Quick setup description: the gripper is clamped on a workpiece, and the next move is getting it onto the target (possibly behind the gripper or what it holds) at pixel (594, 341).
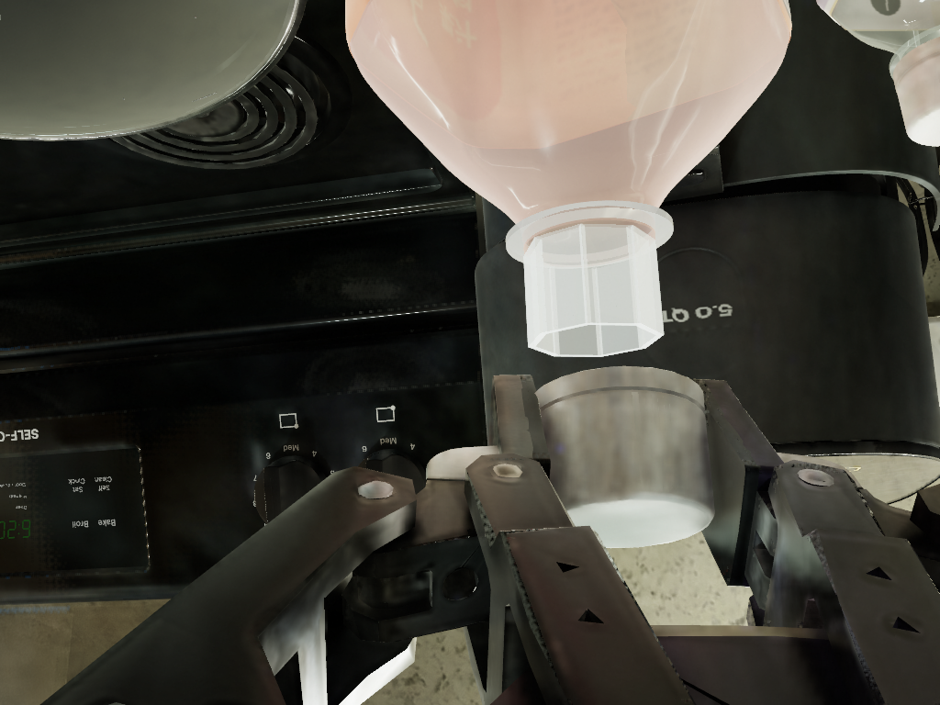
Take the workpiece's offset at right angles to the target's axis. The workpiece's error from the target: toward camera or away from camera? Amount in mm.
Toward camera, 8.2 mm.
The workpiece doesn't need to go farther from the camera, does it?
Yes, it does.
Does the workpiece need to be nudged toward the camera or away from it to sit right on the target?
Away from it
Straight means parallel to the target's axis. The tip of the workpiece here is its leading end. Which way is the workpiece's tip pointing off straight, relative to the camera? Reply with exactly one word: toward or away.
away
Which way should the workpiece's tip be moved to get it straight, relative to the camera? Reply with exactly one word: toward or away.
toward
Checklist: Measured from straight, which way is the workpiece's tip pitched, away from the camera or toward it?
The tip is pitched 13° away from the camera.
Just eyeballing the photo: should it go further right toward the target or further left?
It should go further left.
